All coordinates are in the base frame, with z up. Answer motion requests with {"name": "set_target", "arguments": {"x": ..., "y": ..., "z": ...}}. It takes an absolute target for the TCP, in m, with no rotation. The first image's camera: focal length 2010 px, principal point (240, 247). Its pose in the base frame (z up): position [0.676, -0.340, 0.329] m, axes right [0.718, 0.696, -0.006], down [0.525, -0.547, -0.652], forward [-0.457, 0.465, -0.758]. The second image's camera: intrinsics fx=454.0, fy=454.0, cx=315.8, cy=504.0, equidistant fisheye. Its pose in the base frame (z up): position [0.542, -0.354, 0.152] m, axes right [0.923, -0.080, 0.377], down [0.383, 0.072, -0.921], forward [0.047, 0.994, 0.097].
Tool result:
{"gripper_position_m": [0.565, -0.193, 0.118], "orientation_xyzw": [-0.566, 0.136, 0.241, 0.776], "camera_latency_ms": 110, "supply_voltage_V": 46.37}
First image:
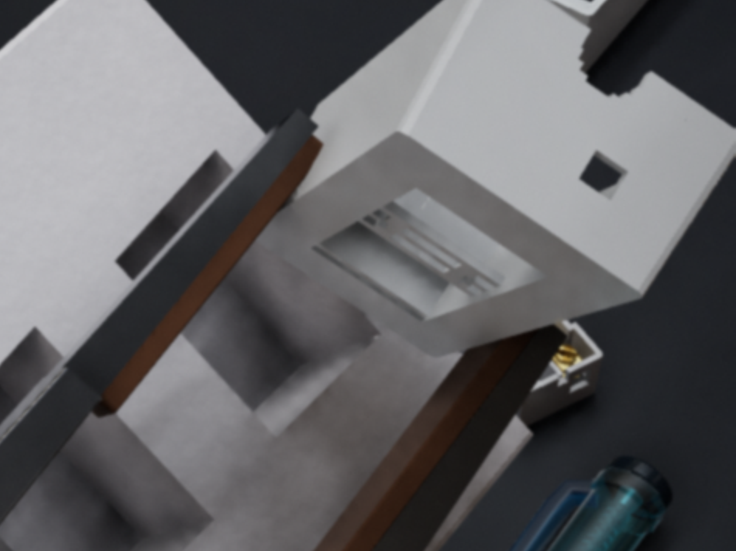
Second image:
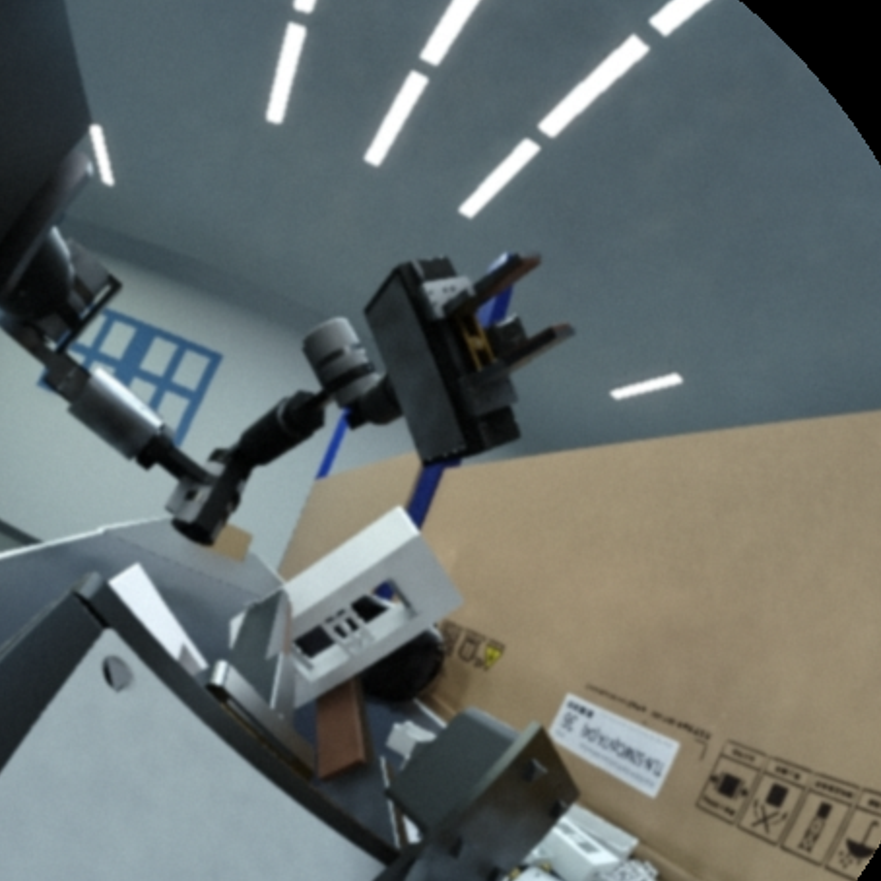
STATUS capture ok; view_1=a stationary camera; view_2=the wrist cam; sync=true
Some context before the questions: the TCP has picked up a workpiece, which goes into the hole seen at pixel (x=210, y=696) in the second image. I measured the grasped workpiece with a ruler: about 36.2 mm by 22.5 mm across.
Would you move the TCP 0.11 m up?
{"name": "set_target", "arguments": {"x": 0.565, "y": -0.193, "z": 0.228}}
